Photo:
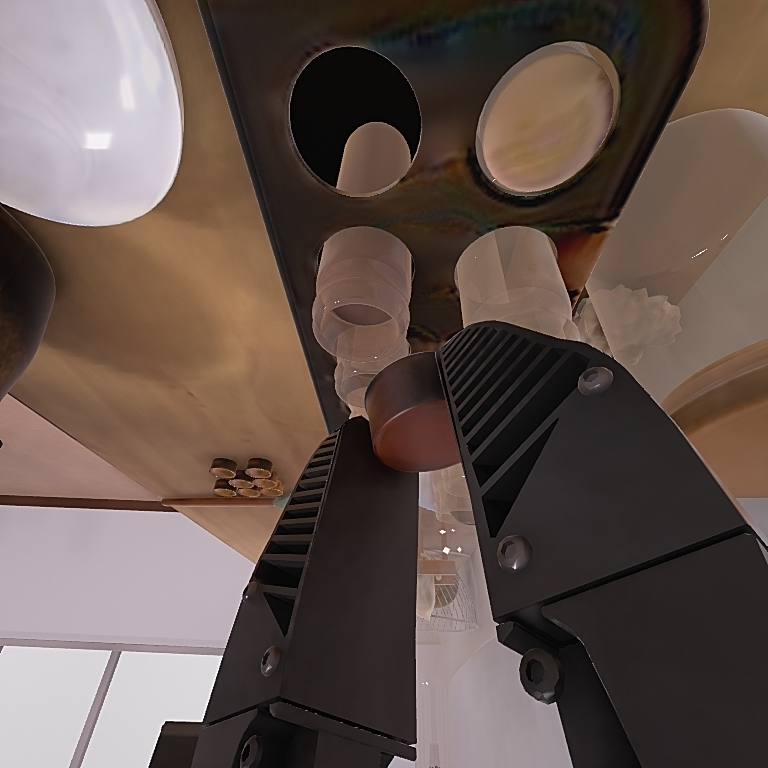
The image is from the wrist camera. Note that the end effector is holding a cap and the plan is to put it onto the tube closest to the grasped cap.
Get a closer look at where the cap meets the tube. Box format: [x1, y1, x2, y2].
[230, 200, 630, 600]
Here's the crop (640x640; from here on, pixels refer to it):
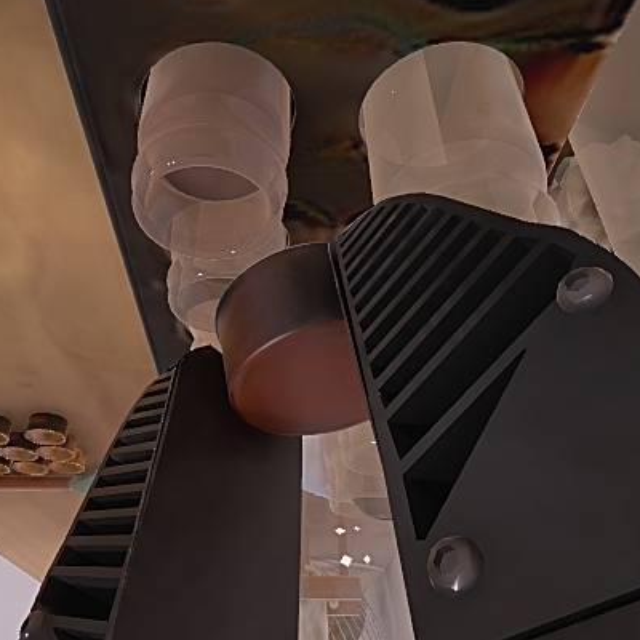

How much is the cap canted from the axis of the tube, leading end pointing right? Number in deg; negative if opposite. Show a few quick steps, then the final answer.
Leading end at [307, 310]
10 mm back along its center line: [321, 359]
If it were straight, that would be at [308, 364]
The difference has a component of 11.7 px right
At about 6.49 px/mm, that's 11.7 / 6.49 = 1.8 mm
Its rear end leans asin(1.8 / 10) = 10° that way, so its leading end points left
=> -10

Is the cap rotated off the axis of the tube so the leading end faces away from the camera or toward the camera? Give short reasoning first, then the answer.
Leading end at [307, 310]
10 mm back along its center line: [321, 359]
If it were straight, that would be at [308, 364]
The difference has a component of 4.3 px toward the camera
At about 3.24 px/mm, that's 4.3 / 3.24 = 1.3 mm
Its rear end leans asin(1.3 / 10) = 7° that way, so its leading end points away from the camera
=> Away

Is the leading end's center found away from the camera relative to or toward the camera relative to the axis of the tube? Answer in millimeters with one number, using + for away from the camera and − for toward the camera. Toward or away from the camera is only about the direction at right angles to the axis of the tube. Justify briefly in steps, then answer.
Leading end at [307, 310], tube at [207, 215]
Gap along the axis ≈ 15.4 mm
Pushed straight on, it lands at [305, 239]
Its miss has a component of 20.9 px away from the camera
Scale that way ≈ 3.81 px/mm
Offset = 20.9 / 3.81 = 5.5 mm
=> 5.5

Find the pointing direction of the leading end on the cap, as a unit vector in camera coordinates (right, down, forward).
[-0.15, -0.72, 0.68]
